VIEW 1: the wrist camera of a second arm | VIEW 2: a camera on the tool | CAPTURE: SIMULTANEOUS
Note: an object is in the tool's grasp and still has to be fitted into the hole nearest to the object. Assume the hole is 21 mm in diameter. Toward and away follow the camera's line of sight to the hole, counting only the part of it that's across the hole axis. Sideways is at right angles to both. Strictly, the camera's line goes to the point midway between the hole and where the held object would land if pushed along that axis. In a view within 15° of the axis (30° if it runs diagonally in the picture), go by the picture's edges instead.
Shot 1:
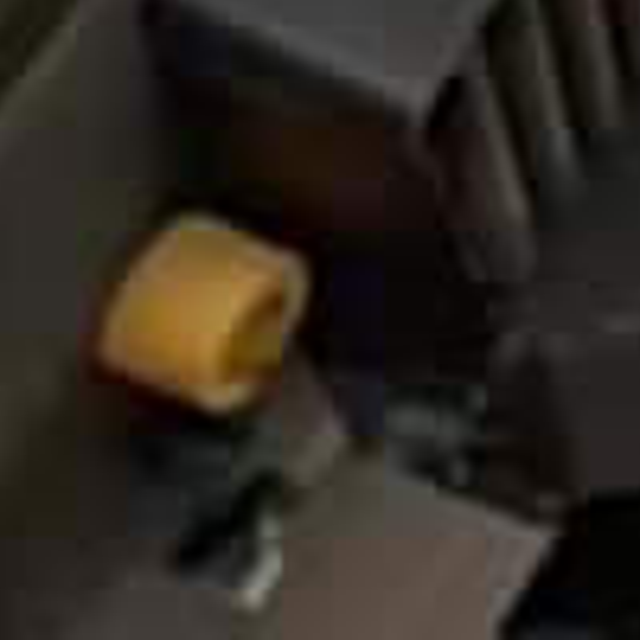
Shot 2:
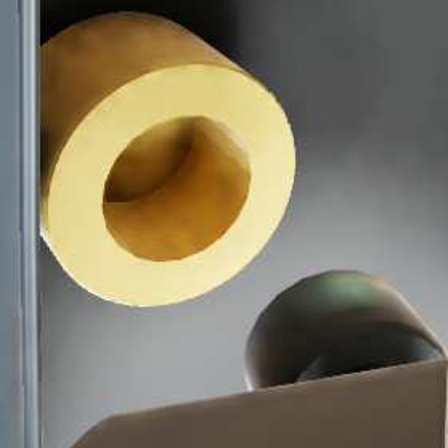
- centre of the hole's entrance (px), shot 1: (257,337)
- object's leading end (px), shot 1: (389,419)
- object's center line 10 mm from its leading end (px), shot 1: (446,430)
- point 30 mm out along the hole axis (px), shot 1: (407,403)
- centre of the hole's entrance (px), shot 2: (179,190)
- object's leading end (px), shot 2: (328,347)
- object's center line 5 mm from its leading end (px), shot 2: (342,369)
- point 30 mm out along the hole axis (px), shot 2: (291,306)
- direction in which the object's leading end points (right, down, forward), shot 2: [-0.31, -0.33, 0.89]
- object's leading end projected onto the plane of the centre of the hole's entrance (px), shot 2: (213,228)
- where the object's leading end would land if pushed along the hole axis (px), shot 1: (234,351)
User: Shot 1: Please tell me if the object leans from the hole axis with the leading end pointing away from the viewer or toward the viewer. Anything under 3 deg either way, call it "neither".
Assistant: toward
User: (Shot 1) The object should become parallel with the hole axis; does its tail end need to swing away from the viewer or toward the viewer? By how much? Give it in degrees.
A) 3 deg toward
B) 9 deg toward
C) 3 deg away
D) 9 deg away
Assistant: B
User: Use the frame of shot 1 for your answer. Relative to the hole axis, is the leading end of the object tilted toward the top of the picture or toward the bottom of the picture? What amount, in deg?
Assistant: 13 deg down
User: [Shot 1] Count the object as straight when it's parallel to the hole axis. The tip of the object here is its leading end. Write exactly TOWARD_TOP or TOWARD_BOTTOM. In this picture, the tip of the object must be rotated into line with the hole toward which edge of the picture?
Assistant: TOWARD_TOP
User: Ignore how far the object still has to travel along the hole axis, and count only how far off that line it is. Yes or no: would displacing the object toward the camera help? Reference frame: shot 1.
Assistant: No
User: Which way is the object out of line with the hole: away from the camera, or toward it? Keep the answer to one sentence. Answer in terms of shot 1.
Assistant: It is out of line toward the camera.
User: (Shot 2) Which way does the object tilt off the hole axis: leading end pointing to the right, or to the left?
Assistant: right
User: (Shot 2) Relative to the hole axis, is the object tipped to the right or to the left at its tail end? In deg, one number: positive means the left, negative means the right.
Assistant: 6
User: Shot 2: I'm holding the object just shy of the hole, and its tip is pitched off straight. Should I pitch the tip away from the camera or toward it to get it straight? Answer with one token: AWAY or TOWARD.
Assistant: TOWARD
